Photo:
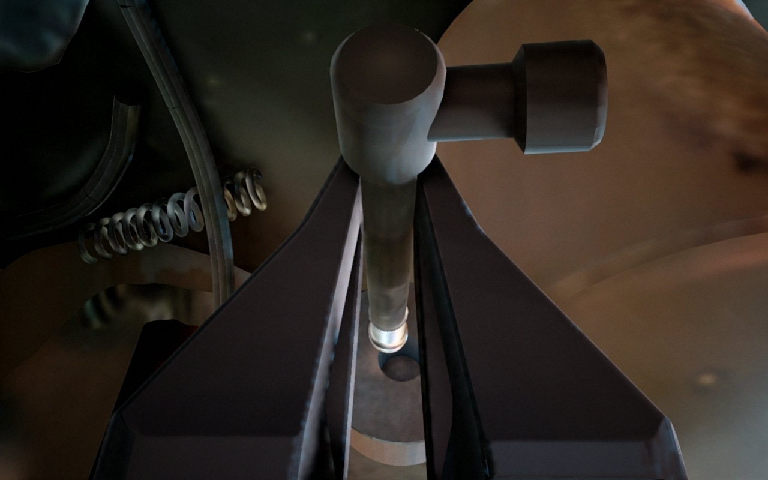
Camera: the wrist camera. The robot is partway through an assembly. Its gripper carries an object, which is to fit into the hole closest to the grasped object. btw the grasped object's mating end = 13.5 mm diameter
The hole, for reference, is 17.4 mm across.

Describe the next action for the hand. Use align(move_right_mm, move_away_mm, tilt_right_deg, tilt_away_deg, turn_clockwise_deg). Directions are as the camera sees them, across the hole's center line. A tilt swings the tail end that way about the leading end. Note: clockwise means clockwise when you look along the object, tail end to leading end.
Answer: align(5.0, -5.7, -1, 6, 0)

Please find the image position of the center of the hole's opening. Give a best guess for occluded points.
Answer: (401, 357)

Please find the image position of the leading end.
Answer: (388, 335)

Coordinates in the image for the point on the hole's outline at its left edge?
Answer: (377, 357)

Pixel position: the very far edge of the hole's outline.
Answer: (401, 334)

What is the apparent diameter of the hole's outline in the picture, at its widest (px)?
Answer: 49 px

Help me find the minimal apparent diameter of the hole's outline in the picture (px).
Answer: 47 px

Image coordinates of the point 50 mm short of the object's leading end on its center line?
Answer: (388, 293)

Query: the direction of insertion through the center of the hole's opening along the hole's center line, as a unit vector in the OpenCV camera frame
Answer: [0.01, 0.47, 0.88]

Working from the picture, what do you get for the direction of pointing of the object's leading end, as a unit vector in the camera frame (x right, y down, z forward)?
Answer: [0.01, 0.37, 0.93]

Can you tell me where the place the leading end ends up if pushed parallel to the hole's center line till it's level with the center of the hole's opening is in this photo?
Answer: (388, 342)
